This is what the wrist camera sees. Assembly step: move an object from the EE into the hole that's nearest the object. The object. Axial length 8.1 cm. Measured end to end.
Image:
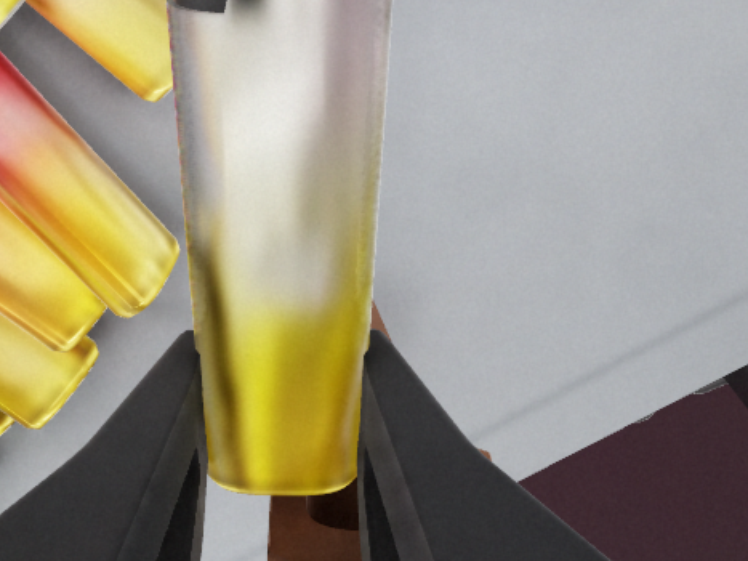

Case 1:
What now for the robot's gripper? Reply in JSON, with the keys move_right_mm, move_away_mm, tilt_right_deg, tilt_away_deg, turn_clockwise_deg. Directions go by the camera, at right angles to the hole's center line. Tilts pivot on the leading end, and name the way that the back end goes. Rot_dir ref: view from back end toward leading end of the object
{"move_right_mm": 14.5, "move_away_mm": 0.7, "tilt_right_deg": -1, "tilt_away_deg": 12, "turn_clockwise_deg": 0}

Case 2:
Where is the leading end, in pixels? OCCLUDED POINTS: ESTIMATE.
[283, 468]

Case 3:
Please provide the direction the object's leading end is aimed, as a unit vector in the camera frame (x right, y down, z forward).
[-0.02, 0.83, 0.56]

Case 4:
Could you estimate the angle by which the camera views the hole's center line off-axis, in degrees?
48°

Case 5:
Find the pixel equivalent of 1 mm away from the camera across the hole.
5.2

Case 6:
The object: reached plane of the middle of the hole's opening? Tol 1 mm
no

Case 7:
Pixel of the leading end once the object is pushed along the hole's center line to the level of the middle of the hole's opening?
[283, 499]
